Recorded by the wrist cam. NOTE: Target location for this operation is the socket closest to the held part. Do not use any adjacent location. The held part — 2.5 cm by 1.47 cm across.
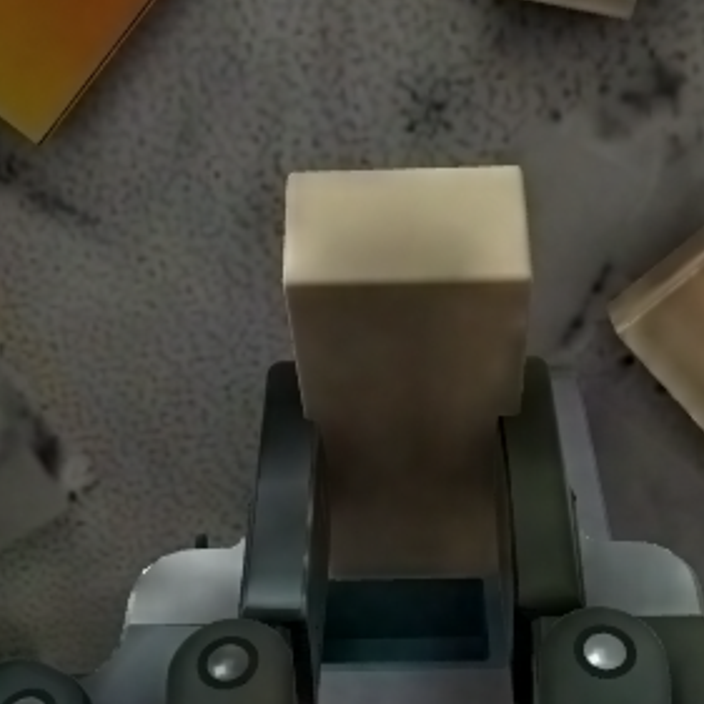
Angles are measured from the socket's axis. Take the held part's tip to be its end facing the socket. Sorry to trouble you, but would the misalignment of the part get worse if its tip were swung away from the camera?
Yes

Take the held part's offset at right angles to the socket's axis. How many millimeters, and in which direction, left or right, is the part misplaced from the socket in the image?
3.0 mm, right

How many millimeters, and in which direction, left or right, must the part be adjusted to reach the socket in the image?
3.0 mm, left
